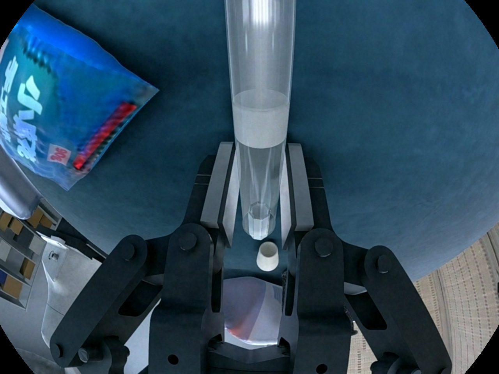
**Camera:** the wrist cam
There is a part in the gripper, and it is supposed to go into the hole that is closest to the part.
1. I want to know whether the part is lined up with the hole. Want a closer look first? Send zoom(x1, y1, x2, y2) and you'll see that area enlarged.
zoom(210, 180, 310, 280)
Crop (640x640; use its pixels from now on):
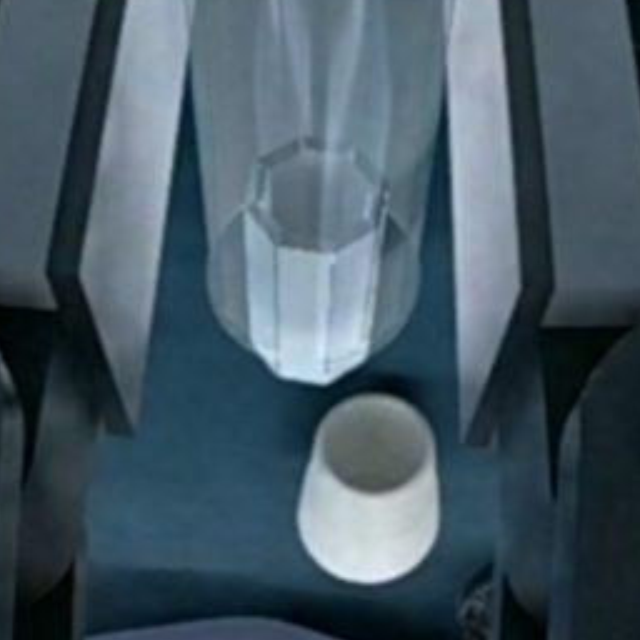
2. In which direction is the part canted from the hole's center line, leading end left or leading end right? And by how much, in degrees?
left, 1 deg
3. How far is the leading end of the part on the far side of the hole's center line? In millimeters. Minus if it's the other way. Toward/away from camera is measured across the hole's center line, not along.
-1.8
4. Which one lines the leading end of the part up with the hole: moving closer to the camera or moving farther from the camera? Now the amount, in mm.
farther, 1.8 mm
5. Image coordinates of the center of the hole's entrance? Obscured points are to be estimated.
(374, 444)
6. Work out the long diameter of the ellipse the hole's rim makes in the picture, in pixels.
105 px
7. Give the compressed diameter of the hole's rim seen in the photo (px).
94 px
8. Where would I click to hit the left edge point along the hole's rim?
(321, 443)
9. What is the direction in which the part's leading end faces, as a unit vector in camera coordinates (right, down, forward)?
[0.03, 0.66, 0.75]
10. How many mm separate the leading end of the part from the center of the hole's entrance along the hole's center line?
32.6 mm
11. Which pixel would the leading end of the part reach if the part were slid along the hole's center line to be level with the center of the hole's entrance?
(315, 456)
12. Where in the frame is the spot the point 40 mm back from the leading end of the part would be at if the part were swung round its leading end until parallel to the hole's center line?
(305, 69)
